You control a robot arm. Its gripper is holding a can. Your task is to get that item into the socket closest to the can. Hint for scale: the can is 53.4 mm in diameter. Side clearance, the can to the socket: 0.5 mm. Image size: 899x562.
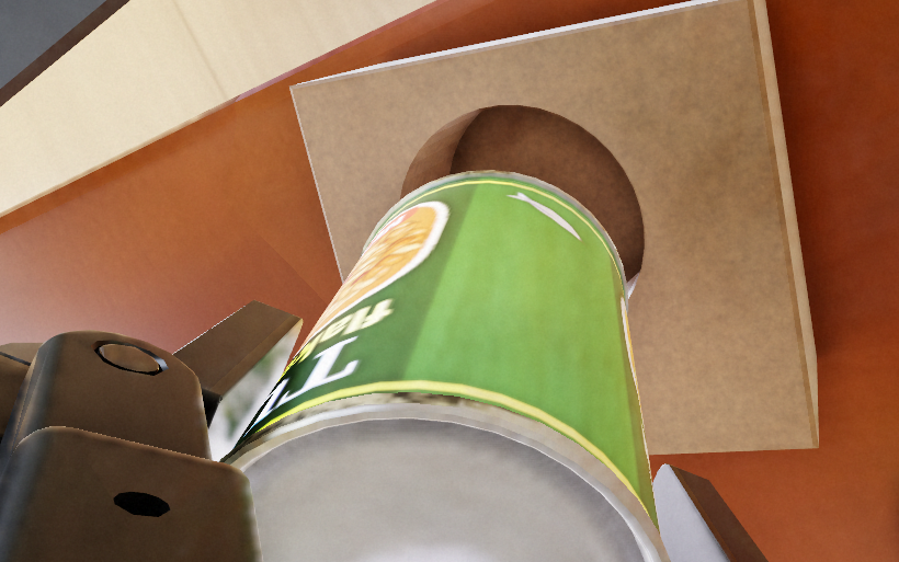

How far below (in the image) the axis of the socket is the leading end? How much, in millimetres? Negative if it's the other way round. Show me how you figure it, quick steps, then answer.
Leading end at (491, 301), socket at (516, 233)
Gap along the axis ≈ 16.8 mm
Pushed straight in, it lands at (517, 272)
Its miss has a component of 39.6 px toward the bottom of the picture
Scale that way ≈ 4.44 px/mm
Offset = 39.6 / 4.44 = 8.9 mm
Answer: +8.9
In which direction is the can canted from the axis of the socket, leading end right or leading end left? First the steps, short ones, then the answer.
Leading end at (491, 301)
50 mm back along its center line: (461, 438)
If it were straight, that would be at (375, 427)
The difference has a component of 81.8 px right
At about 6.53 px/mm, that's 81.8 / 6.53 = 12.5 mm
Its back end leans asin(12.5 / 50) = 14° that way, so its leading end points left
Answer: Left
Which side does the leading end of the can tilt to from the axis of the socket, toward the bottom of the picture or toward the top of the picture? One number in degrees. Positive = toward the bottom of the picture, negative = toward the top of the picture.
-1
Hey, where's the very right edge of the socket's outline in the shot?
(644, 243)
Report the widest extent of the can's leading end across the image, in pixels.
273 px
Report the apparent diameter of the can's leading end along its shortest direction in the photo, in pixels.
250 px
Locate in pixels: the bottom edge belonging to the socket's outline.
(518, 350)
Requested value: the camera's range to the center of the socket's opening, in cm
18.5 cm
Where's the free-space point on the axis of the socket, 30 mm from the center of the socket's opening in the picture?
(465, 281)
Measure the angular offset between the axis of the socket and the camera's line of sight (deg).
25°
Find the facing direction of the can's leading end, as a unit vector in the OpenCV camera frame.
[0.02, -0.30, 0.95]
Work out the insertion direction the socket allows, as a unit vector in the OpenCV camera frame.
[0.27, -0.27, 0.92]
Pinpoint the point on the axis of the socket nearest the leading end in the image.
(490, 258)
